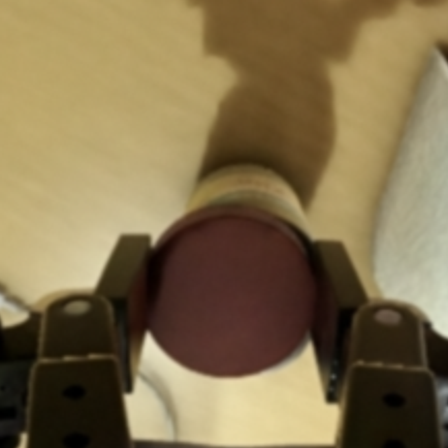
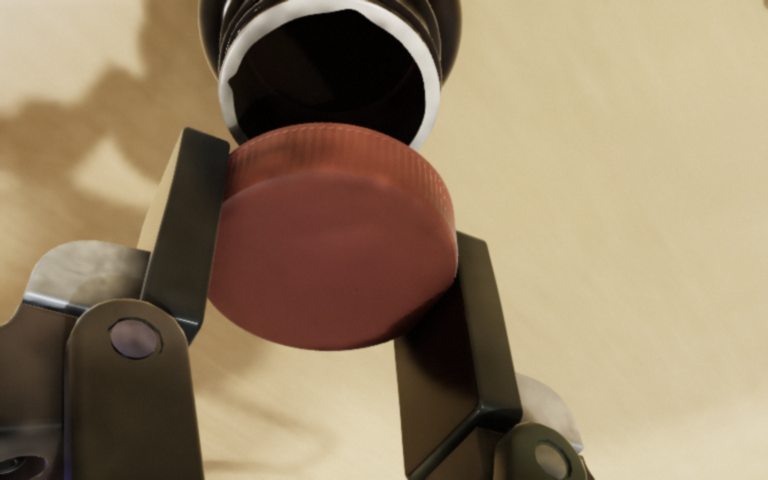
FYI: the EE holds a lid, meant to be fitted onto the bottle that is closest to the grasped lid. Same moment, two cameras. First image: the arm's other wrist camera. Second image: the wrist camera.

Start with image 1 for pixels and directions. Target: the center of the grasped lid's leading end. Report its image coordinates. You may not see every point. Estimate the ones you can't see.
(228, 285)
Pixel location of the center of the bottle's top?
(252, 322)
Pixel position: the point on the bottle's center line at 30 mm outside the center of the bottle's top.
(258, 386)
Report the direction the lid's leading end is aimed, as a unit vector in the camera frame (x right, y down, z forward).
[-0.02, -0.30, 0.95]
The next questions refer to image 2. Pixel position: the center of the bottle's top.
(330, 102)
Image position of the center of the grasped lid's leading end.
(328, 224)
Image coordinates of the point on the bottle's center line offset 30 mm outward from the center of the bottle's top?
(327, 227)
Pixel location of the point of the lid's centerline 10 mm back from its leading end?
(326, 268)
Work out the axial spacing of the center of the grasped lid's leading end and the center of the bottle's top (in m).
0.0097 m
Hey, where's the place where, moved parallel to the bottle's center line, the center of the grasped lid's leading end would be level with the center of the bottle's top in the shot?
(329, 187)
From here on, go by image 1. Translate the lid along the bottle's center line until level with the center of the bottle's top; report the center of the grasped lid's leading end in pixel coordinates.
(228, 269)
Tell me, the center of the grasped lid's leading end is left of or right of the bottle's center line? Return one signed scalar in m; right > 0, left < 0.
-0.0057
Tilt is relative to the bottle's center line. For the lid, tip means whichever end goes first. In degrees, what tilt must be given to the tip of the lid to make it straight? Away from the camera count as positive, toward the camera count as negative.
-3°
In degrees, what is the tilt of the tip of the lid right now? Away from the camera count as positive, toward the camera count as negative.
+3°
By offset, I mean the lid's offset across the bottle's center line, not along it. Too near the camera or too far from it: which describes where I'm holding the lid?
Too near the camera.
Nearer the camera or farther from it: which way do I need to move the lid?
Farther from it.
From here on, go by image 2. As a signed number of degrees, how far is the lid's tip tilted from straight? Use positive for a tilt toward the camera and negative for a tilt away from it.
+3°
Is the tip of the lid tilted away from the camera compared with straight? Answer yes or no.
no
